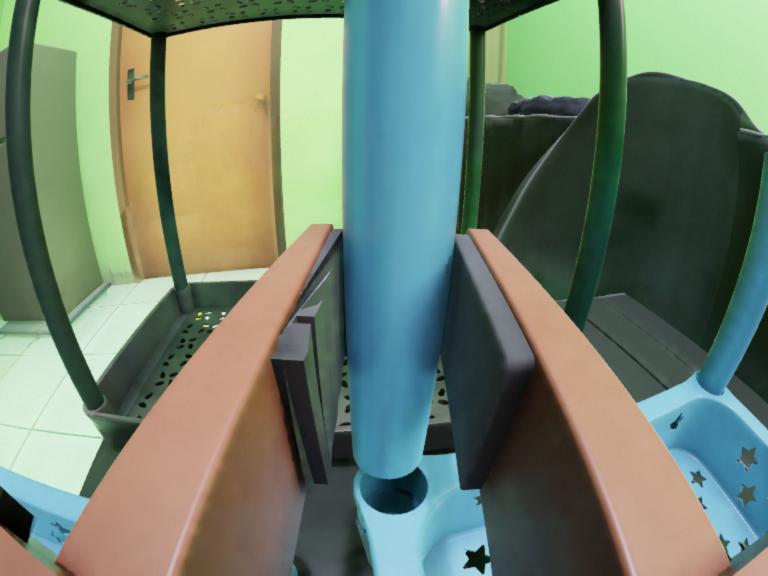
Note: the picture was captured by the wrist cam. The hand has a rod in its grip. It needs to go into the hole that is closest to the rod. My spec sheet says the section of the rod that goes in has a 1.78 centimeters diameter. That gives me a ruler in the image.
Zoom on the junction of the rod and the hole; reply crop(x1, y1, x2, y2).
crop(190, 176, 590, 576)
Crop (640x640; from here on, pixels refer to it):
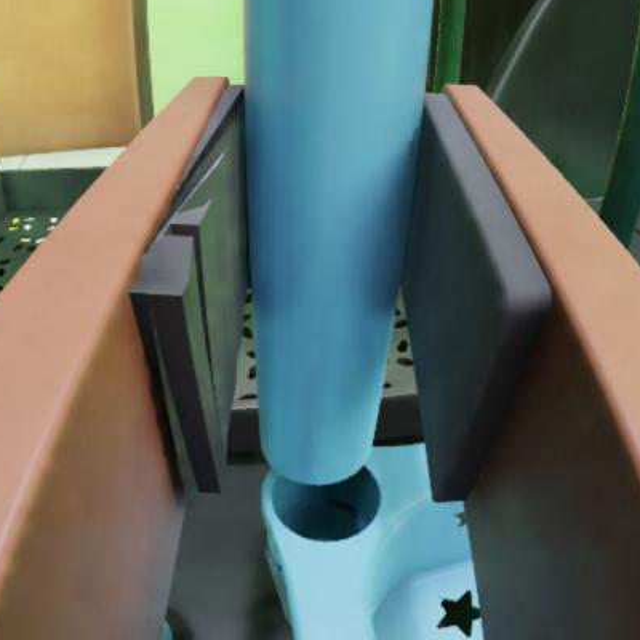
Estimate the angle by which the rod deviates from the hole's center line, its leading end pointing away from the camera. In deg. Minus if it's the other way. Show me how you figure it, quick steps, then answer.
If it were straight, the rod would be seen about 36° from end-on
It's seen about 40° from end-on
Its top leans 40 - 36 = 4° farther from the camera, so its leading end points closer to the camera
Final answer: -4
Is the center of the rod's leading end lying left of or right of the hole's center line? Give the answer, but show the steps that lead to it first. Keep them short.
Leading end at (316, 445), hole at (326, 494)
Gap along the axis ≈ 14.4 mm
Pushed straight in, it lands at (313, 490)
Its miss has a component of 13.0 px left
Scale that way ≈ 5.61 px/mm
Offset = 13.0 / 5.61 = 2.3 mm
Final answer: Left
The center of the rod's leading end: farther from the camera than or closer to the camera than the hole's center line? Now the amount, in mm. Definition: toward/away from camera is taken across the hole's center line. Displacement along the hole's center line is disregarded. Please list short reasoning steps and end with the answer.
Leading end at (316, 445), hole at (326, 494)
Gap along the axis ≈ 14.4 mm
Pushed straight in, it lands at (313, 490)
Its miss has a component of 3.1 px farther from the camera
Scale that way ≈ 4.55 px/mm
Offset = 3.1 / 4.55 = 0.7 mm
Final answer: Farther, 0.7 mm
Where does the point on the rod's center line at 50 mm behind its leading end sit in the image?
(331, 146)
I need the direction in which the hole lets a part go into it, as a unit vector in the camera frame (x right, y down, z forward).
[-0.02, 0.90, 0.44]
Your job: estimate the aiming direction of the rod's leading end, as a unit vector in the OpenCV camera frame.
[-0.03, 0.93, 0.38]
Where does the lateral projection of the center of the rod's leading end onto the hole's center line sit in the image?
(330, 449)
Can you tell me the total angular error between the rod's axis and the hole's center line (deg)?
4 degrees
